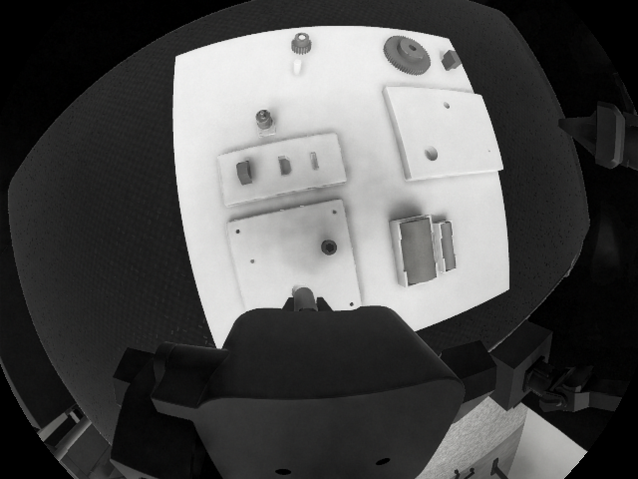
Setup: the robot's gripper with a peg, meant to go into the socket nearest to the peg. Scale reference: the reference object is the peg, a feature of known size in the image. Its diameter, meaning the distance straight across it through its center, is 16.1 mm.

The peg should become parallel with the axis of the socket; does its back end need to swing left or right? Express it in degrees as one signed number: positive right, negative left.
0.0
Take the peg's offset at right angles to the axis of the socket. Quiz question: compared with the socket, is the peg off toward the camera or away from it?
Toward it
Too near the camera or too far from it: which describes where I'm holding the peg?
Too near the camera.
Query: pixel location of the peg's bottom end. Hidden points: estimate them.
x=303, y=296
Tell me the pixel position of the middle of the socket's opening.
x=300, y=292
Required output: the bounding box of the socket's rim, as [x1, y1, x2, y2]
[291, 283, 310, 300]
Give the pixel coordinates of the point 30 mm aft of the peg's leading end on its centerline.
x=305, y=308
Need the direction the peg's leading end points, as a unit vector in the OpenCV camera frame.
[-0.10, -0.06, 0.99]
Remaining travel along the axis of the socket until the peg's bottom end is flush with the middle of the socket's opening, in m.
Unclear from this far: roughly 0.0210 to 0.0440 m. A closer look would help.
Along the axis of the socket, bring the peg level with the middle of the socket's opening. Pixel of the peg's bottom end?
x=302, y=288
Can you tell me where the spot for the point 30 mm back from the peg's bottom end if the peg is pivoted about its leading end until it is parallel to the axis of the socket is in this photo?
x=305, y=308
